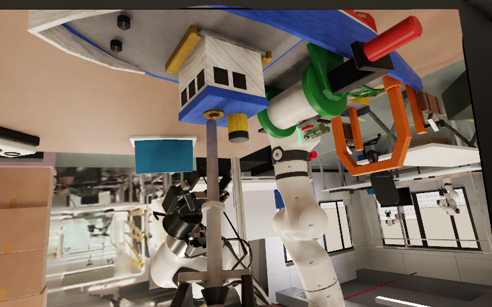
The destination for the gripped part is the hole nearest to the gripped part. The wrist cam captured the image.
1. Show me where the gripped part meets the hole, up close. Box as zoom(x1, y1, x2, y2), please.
zoom(150, 80, 250, 180)
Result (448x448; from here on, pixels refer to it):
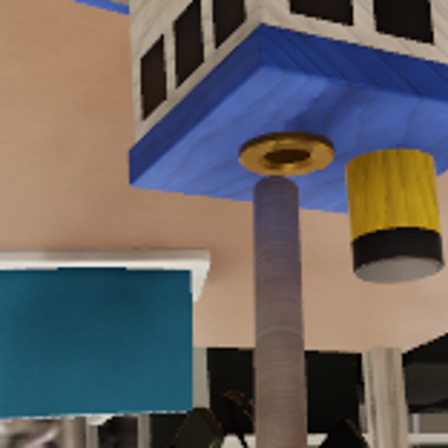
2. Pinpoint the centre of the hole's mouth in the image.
[287, 160]
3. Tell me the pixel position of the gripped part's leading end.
[275, 183]
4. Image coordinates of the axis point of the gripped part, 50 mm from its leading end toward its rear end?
[281, 429]
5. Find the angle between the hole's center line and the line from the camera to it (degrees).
69°
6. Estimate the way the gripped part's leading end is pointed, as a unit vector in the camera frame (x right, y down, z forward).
[-0.09, -0.83, 0.56]
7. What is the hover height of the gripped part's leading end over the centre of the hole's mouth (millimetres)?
4.5 mm
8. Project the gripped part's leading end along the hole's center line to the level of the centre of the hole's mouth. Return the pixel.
[274, 159]
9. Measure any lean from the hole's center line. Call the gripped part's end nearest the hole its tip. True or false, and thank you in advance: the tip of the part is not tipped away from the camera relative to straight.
False
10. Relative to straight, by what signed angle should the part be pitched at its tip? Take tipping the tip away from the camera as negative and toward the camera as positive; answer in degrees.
+21°
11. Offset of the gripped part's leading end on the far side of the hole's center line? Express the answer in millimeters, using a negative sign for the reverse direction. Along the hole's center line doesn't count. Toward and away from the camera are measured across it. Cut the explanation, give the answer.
-0.9
